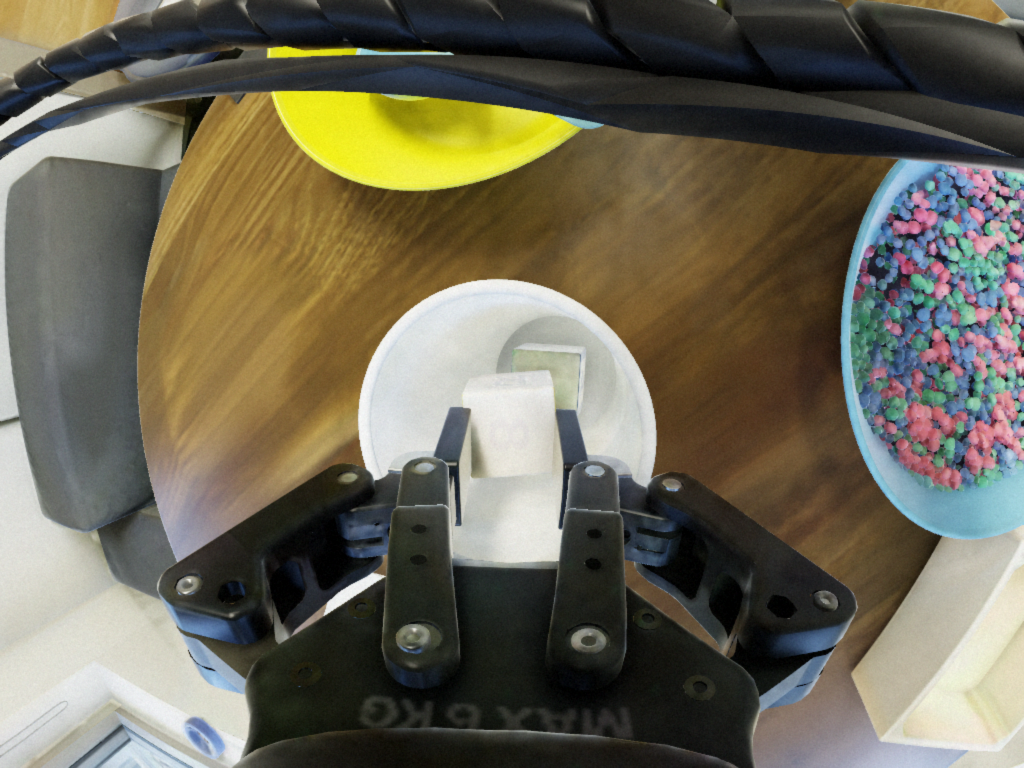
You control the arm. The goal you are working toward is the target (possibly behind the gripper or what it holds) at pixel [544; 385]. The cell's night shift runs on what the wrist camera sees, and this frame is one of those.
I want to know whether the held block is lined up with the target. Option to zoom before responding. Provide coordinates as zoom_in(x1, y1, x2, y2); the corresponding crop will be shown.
zoom_in(430, 270, 620, 460)
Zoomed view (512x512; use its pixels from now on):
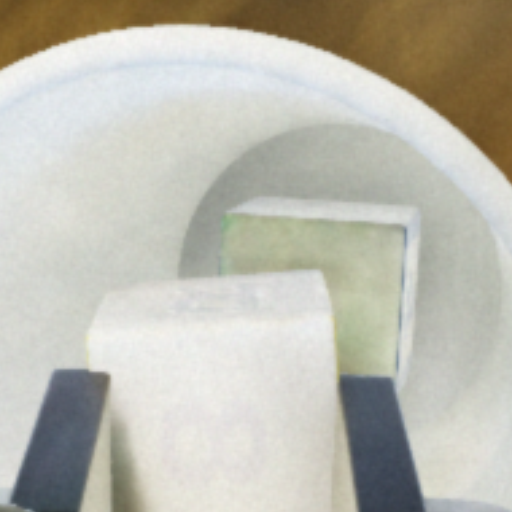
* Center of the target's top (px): (307, 311)
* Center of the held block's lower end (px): (223, 379)
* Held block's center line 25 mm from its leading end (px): (219, 435)
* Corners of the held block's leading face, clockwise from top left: (107, 283), (322, 267), (336, 471), (128, 486)
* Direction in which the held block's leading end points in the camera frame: [0.02, -0.22, 0.98]
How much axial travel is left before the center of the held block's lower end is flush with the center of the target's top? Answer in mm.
Hard to tell when looking along the axis: probably 25 to 48 mm. A look from the side would settle it.
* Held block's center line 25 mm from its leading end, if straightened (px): (175, 427)
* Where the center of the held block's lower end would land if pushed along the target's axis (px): (269, 332)
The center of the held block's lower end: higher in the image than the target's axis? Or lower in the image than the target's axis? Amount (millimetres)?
Lower, 3.7 mm
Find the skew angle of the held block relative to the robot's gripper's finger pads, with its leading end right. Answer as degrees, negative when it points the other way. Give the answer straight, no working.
0
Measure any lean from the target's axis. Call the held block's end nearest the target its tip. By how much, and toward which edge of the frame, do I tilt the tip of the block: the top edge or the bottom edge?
2° toward the bottom edge
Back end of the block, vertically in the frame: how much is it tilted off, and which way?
2°, down
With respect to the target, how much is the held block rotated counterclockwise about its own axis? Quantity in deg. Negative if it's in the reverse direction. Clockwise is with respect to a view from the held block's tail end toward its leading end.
7
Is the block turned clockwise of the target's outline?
No.
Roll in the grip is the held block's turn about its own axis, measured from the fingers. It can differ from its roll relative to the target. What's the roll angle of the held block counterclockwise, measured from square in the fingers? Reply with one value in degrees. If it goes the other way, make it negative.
6
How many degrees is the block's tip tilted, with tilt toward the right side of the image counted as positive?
-12°
